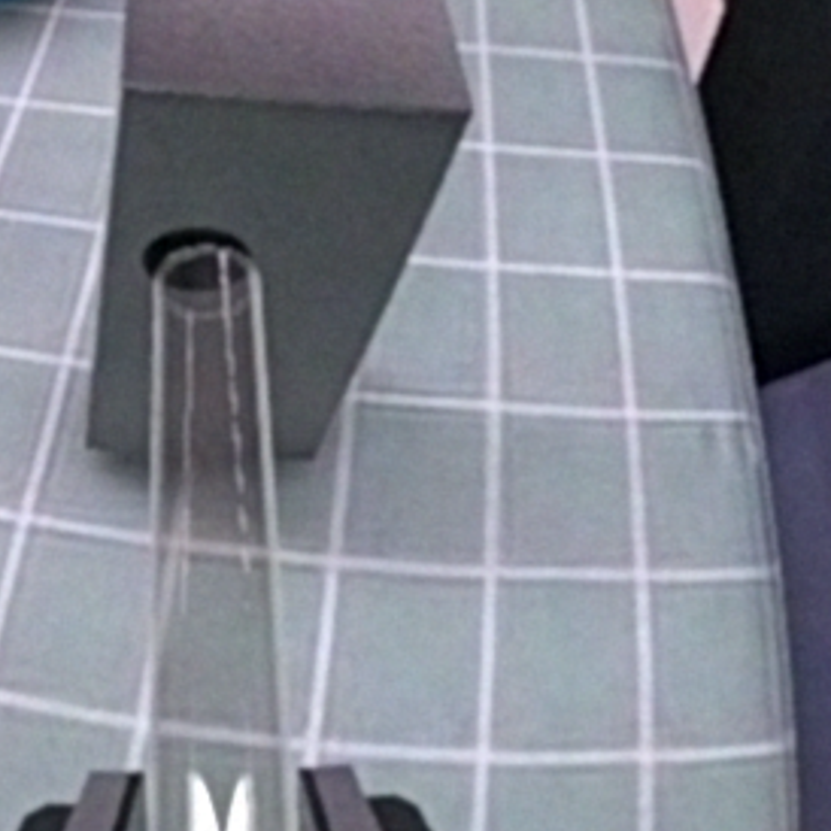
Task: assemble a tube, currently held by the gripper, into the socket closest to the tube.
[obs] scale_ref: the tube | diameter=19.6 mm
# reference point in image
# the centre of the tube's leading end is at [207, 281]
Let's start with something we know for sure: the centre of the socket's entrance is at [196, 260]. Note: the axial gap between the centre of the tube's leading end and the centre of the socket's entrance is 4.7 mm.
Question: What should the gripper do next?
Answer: Swing the tube's back end 7.1 deg to the far side, pivoting on its leading end. Move the tube 2 mm left. Then guide it straight in.
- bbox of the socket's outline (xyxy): [141, 227, 251, 291]
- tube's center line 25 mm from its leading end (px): [210, 390]
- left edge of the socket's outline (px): [141, 260]
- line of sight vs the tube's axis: 48.0 deg
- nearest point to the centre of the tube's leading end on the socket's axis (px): [196, 281]
